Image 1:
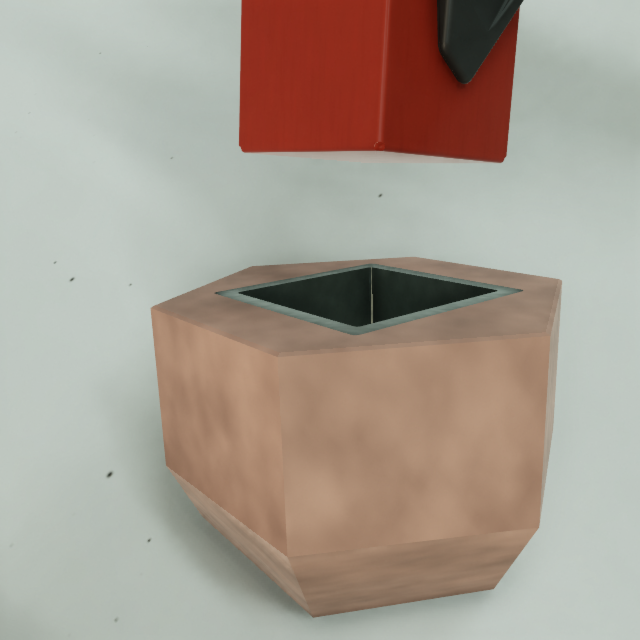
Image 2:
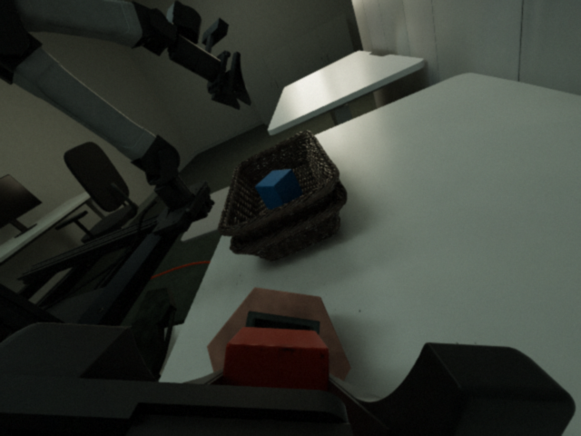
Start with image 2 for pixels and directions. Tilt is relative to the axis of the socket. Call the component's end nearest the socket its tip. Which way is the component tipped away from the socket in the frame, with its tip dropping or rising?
rising
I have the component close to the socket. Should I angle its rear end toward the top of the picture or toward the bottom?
Top
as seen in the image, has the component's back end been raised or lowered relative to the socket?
it's been lowered.
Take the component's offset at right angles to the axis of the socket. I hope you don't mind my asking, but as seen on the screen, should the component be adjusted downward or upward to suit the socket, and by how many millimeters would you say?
Upward, 2 mm
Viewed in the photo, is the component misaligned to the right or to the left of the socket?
Left
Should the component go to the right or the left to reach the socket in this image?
The right
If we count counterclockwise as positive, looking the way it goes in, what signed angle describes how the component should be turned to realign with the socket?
-4.8°
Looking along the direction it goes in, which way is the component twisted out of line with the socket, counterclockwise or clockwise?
It's twisted 4.8° counterclockwise out of line.
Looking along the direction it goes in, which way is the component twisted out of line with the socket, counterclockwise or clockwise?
It's twisted 4.8° counterclockwise out of line.
